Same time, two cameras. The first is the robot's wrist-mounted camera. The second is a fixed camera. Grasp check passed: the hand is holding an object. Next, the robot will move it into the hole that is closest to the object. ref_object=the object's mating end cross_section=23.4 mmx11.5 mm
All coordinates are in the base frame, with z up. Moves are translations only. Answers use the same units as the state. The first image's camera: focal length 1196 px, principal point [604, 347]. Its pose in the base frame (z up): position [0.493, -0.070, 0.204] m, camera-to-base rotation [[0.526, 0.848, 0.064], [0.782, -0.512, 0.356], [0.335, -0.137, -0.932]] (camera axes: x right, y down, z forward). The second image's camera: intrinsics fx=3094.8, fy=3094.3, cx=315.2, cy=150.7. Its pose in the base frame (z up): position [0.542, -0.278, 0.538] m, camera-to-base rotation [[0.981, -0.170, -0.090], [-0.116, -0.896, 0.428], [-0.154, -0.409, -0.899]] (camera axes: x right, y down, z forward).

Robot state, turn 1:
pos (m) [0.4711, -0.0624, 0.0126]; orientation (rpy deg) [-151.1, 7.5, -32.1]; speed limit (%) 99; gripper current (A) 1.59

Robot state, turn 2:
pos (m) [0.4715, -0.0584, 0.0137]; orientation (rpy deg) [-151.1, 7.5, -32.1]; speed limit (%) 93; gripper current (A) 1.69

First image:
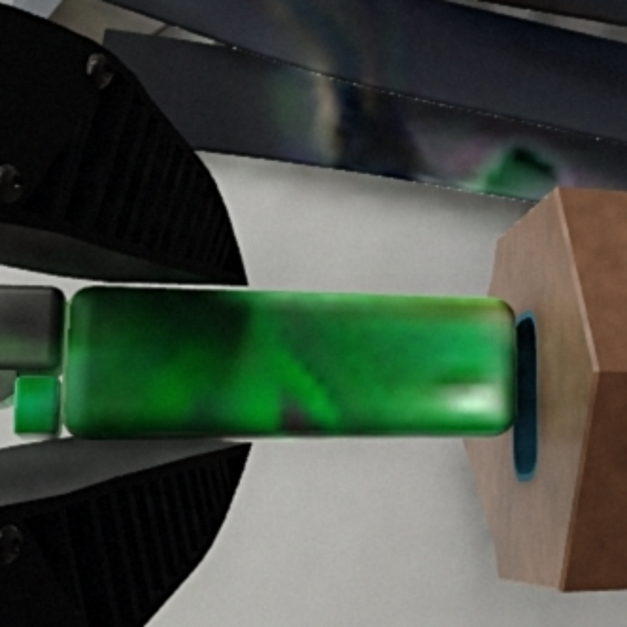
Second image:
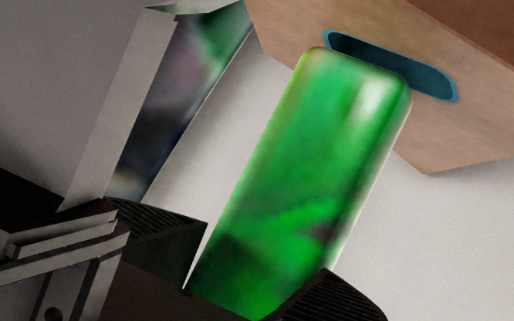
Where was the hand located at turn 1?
[0.4711, -0.0624, 0.0126]

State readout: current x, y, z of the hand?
[0.4715, -0.0584, 0.0137]

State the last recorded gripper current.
1.69 A

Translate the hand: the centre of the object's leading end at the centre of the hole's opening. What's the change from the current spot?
[0.0049, -0.0009, -0.0001]
